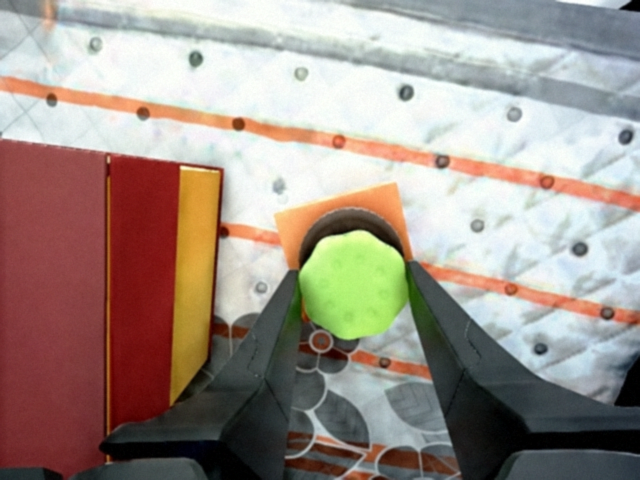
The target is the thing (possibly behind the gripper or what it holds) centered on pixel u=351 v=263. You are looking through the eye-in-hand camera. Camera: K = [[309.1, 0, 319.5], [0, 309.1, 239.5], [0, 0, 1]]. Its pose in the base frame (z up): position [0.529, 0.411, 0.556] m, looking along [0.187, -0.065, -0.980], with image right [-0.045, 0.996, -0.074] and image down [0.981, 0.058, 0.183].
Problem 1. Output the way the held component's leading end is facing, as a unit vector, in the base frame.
[0.02, 0.00, -1.00]
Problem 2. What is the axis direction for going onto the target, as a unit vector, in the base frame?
[0.00, 0.00, -1.00]
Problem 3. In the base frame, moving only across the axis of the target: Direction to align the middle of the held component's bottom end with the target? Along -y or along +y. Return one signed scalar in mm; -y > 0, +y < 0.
1.3
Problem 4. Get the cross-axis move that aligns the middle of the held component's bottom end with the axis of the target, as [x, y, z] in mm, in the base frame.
[-8.0, -1.3, 0.0]
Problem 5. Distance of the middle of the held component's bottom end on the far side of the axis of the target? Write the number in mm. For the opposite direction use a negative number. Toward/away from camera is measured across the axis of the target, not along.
8.1
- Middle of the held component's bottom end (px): (352, 282)
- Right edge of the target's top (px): (404, 258)
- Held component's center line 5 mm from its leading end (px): (353, 285)
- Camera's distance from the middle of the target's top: 13.8 cm
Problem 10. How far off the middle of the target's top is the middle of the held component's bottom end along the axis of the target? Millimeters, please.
Can't tell exactly when looking along the axis: probably 0 to 13 mm. A side view would settle it.
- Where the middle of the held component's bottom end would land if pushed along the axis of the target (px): (352, 280)
